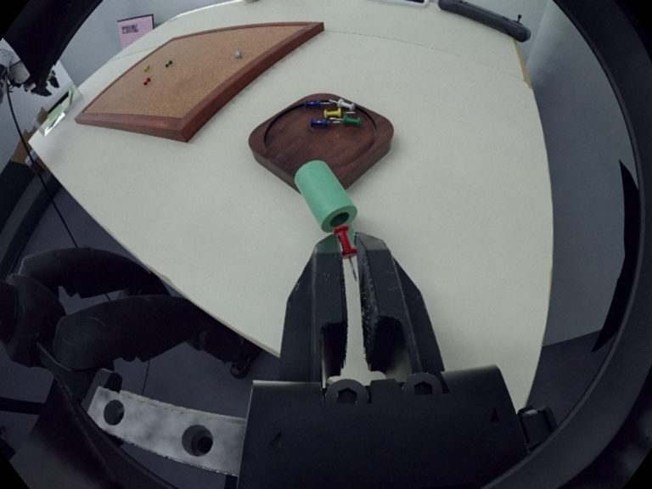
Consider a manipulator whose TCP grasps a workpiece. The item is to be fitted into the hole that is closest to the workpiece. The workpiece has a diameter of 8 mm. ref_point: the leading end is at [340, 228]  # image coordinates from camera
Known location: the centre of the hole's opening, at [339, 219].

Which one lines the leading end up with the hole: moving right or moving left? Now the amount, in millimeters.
1.5 mm right

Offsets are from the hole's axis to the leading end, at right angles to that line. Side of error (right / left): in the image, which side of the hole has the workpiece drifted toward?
Left

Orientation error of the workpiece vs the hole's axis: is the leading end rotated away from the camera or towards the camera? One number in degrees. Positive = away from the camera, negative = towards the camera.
-3

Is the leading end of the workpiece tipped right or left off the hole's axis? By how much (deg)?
13° right

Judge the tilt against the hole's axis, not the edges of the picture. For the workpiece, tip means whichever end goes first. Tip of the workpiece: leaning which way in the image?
Right

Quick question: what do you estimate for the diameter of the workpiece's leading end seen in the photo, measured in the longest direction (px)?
17

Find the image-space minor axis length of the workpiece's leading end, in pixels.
7

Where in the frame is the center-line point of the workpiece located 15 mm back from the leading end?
[350, 261]

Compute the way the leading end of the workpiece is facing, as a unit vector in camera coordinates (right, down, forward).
[-0.24, -0.90, 0.36]

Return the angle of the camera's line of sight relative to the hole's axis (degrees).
61

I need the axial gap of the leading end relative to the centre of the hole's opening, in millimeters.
4.7

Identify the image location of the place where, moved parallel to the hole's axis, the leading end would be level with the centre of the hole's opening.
[335, 219]

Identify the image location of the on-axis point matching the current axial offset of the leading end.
[344, 228]
